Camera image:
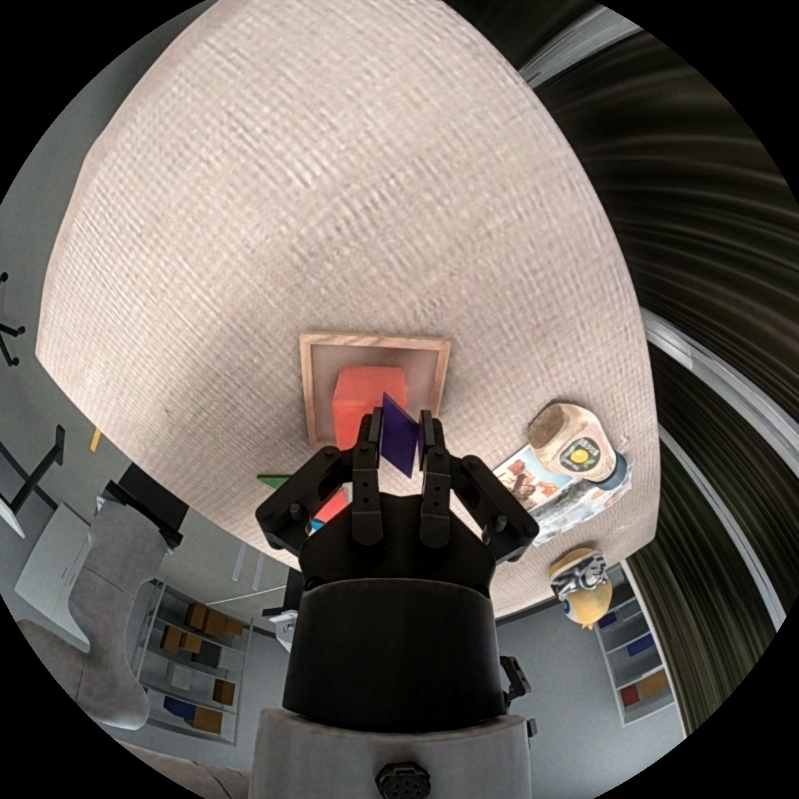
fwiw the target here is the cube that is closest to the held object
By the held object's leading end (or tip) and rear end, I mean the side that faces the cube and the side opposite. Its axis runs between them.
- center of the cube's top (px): (369, 431)
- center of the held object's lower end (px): (398, 437)
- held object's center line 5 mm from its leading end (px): (398, 441)
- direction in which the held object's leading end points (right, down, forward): [0.01, -0.55, 0.83]
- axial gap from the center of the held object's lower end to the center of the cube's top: 11 mm
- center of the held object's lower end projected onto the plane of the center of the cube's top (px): (398, 427)
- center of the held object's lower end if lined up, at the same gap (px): (369, 441)
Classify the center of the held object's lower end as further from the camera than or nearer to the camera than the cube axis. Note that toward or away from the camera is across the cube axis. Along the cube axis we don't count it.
nearer
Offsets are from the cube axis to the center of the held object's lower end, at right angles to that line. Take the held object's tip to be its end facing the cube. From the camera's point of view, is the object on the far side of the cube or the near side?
The near side
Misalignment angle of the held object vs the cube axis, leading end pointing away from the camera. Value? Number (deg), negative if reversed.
0
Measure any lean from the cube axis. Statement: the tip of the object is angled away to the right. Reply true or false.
true
